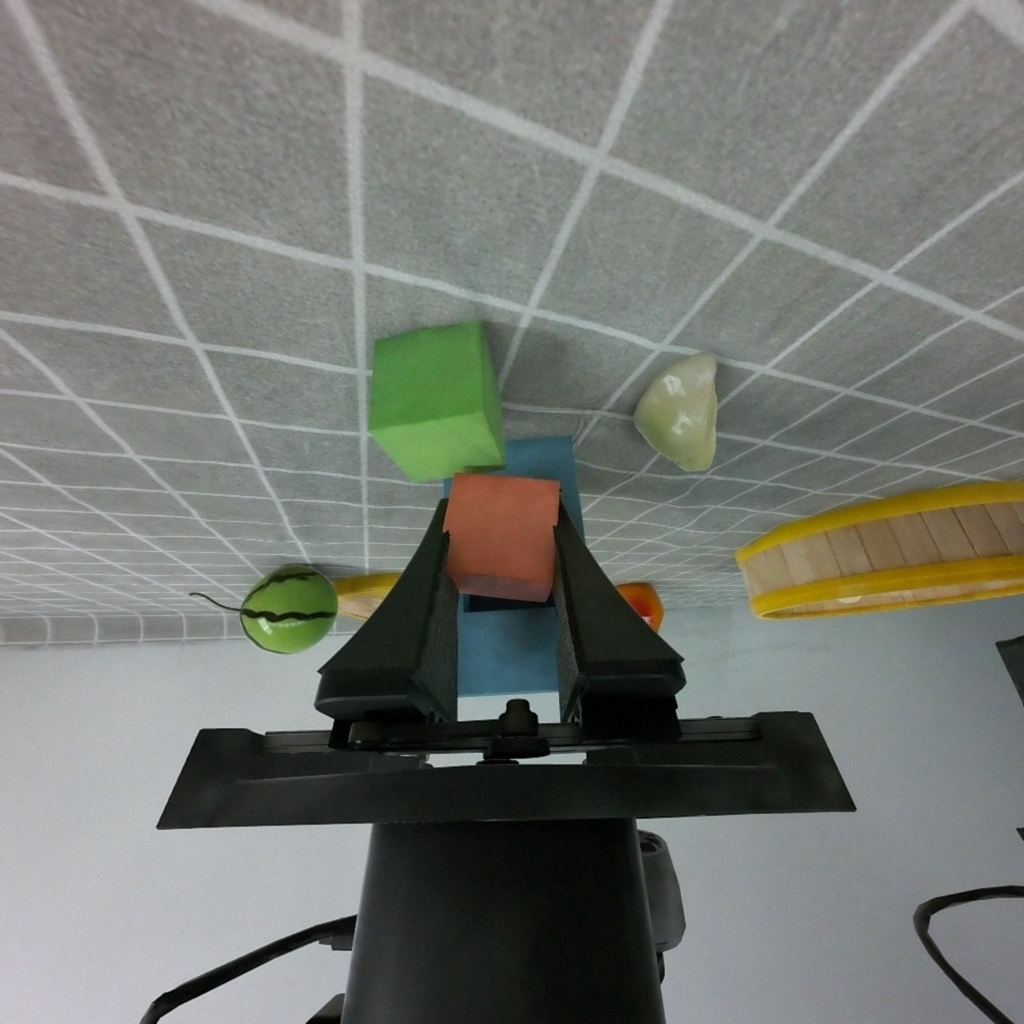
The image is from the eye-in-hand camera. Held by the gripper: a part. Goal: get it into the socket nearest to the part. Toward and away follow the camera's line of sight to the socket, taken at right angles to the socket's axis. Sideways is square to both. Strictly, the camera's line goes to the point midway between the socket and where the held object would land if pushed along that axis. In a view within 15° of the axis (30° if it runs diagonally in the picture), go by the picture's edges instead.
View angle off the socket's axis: 16°
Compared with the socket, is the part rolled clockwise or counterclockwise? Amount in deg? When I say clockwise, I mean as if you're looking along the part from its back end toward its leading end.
Clockwise, 9°
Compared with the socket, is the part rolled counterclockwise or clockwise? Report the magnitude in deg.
Clockwise, 9°
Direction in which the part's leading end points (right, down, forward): [0.02, 0.39, 0.92]
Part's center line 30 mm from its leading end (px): (501, 528)
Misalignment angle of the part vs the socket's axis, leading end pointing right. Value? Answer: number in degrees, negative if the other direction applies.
-6
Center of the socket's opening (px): (507, 565)
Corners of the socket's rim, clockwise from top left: (462, 528), (549, 519), (558, 606), (463, 613)
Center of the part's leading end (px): (504, 555)
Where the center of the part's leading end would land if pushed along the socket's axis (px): (507, 558)
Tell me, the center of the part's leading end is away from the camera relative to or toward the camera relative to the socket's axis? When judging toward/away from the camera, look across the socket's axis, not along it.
Away
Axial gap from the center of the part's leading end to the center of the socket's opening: 6 mm
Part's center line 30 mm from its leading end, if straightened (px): (490, 530)
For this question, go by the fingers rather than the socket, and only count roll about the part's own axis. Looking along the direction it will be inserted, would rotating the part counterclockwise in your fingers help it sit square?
Yes
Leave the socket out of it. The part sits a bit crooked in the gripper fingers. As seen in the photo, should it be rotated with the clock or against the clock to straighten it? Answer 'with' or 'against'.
against
